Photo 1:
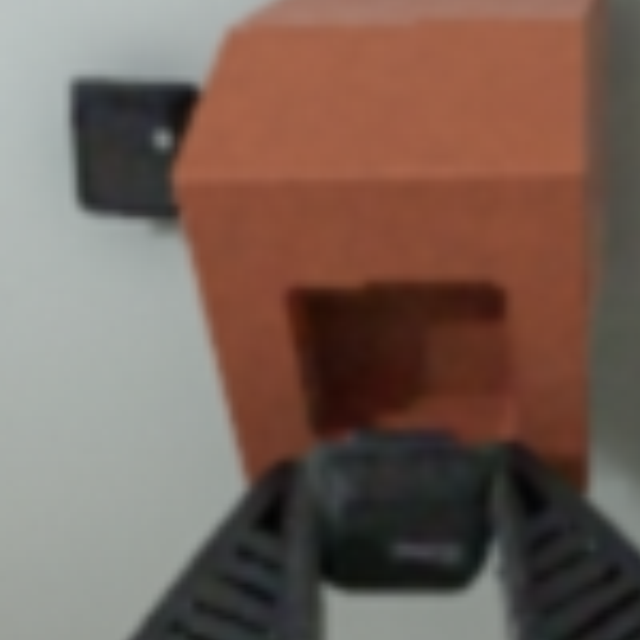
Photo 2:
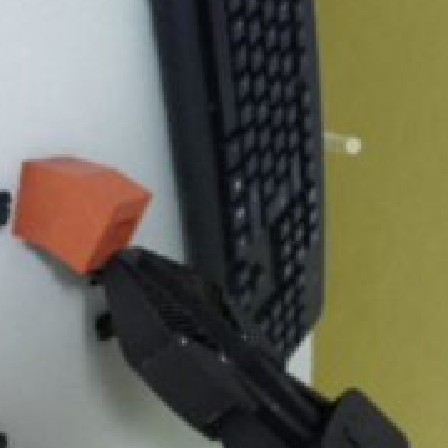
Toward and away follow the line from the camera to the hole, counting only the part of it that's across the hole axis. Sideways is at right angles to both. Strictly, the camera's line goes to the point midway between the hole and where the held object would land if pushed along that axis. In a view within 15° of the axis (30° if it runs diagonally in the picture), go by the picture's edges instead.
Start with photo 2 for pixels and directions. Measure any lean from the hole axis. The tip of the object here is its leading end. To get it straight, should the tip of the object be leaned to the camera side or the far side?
Lean it 8° to the far side.

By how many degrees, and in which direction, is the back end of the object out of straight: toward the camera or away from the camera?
8°, away from the camera

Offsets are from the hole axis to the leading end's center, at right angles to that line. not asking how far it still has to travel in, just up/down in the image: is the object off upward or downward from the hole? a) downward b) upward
a

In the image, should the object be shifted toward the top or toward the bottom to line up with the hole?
Toward the top

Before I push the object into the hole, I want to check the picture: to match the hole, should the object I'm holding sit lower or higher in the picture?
higher
